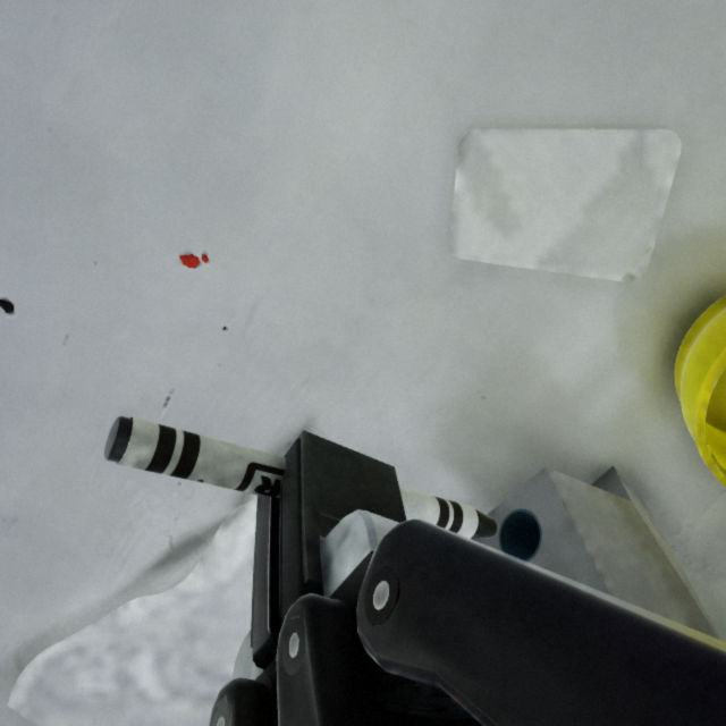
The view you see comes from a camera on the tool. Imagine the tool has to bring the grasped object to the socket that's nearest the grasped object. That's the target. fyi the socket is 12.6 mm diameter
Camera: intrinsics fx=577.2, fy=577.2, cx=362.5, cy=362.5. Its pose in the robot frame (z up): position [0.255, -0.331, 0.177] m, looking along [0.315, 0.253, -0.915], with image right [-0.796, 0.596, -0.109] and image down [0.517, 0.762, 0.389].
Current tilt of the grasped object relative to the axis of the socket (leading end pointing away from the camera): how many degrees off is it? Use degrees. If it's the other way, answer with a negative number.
0
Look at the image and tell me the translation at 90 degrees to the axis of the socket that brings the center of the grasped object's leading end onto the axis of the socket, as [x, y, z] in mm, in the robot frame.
[2.3, -0.4, -2.4]
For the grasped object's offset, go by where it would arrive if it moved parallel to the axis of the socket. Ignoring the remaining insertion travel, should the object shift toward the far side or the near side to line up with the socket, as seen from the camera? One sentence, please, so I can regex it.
It should shift toward the far side.
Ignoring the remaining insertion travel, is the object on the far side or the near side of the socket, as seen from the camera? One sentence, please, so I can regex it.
It is on the near side.
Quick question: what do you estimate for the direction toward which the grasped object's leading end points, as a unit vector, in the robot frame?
[-0.32, 0.84, -0.43]
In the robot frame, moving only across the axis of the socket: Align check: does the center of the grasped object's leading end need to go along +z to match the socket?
No
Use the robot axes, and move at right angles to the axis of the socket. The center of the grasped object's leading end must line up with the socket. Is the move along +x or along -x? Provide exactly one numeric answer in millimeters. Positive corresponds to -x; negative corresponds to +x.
-2
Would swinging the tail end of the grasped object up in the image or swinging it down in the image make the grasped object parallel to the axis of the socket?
Up
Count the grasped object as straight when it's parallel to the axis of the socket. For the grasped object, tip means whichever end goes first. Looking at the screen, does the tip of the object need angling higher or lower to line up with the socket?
Lower
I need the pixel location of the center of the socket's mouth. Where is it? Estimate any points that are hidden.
(519,536)
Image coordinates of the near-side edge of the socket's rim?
(539,541)
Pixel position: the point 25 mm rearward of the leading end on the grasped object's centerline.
(412,509)
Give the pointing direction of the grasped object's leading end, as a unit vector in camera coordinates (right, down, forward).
[0.80, 0.31, 0.51]
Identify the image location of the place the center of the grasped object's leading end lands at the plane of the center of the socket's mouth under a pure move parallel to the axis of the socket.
(529,539)
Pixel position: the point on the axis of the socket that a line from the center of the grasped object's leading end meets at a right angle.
(481,524)
